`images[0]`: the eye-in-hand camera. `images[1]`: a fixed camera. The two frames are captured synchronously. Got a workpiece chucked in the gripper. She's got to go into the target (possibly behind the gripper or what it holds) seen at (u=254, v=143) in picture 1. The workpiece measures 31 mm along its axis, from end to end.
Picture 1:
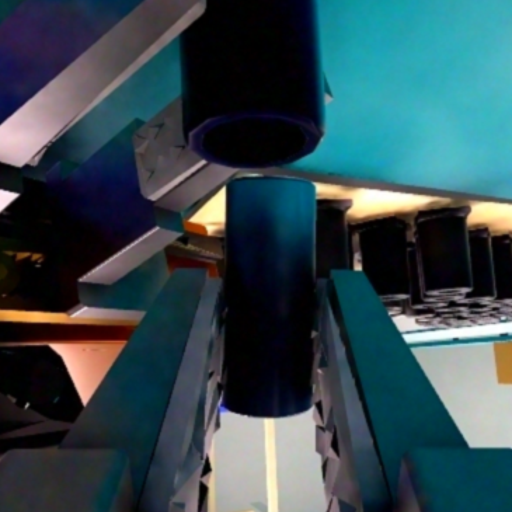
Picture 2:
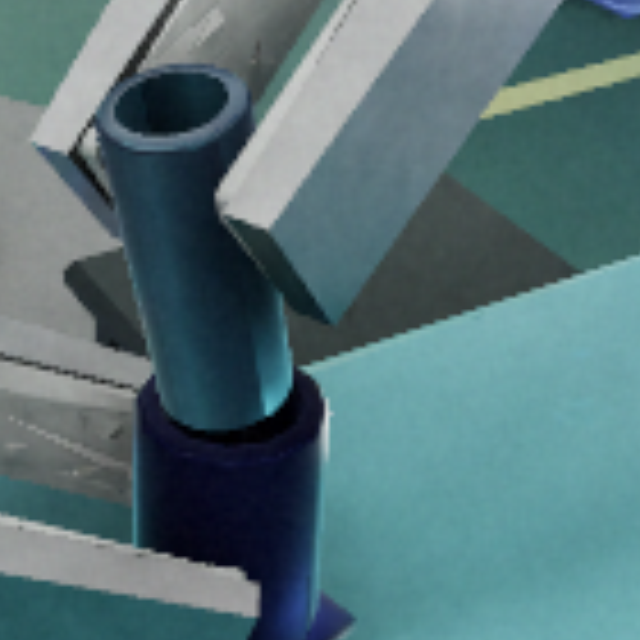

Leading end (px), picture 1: [271, 183]
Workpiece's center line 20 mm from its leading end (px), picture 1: [269, 327]
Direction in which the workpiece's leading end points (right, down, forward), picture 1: [0.01, -1.00, 0.00]
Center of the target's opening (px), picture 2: [231, 399]
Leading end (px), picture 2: [226, 386]
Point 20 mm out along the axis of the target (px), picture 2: [235, 222]
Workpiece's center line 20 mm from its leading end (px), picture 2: [193, 215]
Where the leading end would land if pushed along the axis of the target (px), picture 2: [225, 424]
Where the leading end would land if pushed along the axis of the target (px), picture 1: [269, 153]
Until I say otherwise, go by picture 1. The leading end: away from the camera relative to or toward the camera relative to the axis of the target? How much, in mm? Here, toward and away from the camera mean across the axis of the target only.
3 mm away
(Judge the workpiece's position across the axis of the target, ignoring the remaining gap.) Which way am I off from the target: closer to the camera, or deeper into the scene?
Deeper into the scene.
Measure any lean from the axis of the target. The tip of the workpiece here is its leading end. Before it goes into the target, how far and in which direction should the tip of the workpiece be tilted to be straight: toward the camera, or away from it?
10° away from the camera
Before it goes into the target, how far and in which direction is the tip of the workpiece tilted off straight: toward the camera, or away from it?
10° toward the camera
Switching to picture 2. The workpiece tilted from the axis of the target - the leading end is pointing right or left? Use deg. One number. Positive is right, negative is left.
9
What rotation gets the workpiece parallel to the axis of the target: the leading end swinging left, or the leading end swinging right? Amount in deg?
9 degrees left
